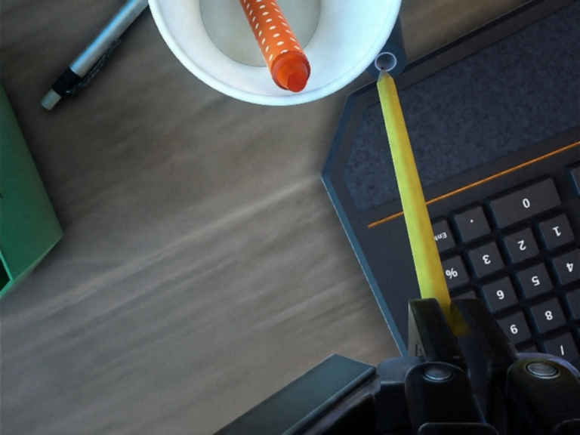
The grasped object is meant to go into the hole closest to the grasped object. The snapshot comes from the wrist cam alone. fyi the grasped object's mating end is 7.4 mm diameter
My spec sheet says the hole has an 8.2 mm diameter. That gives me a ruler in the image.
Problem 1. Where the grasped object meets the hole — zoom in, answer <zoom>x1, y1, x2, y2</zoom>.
<zoom>320, 30, 420, 130</zoom>
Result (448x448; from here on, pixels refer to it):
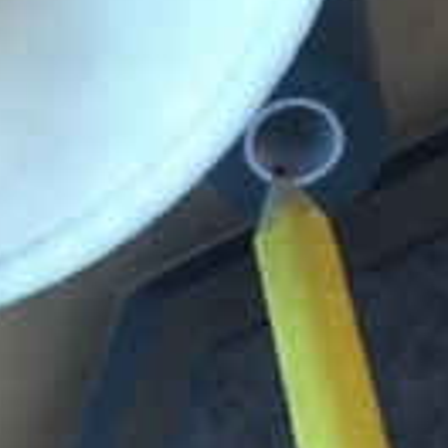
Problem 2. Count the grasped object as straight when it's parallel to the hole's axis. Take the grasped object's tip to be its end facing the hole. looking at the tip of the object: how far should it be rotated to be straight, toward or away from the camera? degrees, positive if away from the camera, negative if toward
-6°
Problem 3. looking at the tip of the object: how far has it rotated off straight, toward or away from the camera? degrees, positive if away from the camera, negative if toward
+6°
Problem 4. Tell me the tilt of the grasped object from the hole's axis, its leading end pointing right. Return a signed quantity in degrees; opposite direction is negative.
-3
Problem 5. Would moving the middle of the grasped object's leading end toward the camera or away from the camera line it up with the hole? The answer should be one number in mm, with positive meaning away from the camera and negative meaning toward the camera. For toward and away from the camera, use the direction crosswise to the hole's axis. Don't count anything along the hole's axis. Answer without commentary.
1.6
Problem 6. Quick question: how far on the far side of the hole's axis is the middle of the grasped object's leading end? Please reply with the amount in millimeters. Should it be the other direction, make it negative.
-1.6
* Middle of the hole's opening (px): (293, 142)
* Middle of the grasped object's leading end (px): (277, 167)
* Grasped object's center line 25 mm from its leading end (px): (305, 286)
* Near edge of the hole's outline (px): (289, 105)
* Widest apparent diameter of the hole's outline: 86 px
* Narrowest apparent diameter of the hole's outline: 73 px
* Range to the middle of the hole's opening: 30.4 cm
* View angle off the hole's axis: 31°
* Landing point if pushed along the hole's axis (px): (273, 131)
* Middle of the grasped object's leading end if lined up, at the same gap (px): (297, 178)
